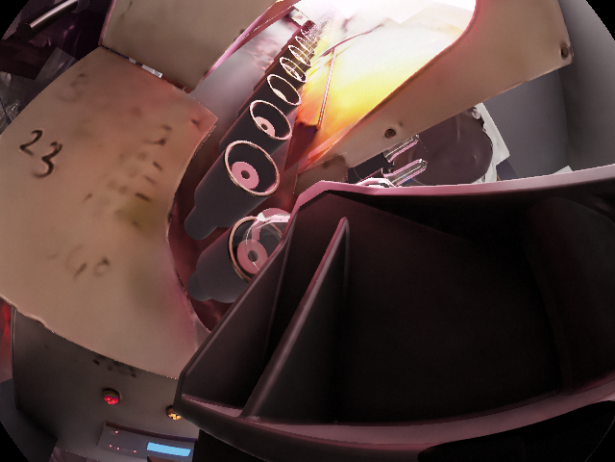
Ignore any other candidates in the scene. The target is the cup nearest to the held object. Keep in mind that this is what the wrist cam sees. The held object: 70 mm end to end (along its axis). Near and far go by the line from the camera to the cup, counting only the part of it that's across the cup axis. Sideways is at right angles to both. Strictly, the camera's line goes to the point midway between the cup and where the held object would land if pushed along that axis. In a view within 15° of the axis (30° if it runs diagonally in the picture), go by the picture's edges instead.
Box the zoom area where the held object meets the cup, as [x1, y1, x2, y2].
[180, 190, 310, 320]
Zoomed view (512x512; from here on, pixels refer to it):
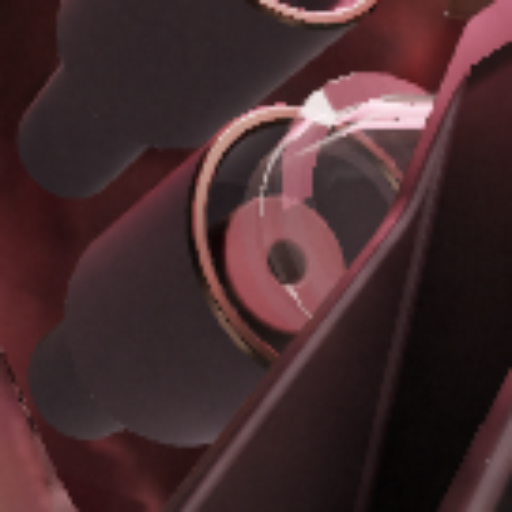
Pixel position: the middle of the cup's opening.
x=324, y=242
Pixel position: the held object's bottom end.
x=331, y=238
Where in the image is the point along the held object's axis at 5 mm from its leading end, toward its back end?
x=355, y=227
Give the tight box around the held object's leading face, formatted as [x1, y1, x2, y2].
[240, 138, 411, 343]
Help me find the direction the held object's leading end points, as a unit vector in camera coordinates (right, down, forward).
[-0.70, 0.30, 0.65]
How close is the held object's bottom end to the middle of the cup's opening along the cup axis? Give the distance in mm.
7.7 mm
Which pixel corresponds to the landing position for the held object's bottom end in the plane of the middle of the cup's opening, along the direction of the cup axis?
x=296, y=257
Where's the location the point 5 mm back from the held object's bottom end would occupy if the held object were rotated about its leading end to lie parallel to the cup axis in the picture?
x=355, y=224
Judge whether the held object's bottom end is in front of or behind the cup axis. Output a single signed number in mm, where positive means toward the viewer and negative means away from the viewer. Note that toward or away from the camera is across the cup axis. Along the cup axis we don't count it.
+5.2
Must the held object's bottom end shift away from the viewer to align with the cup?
yes
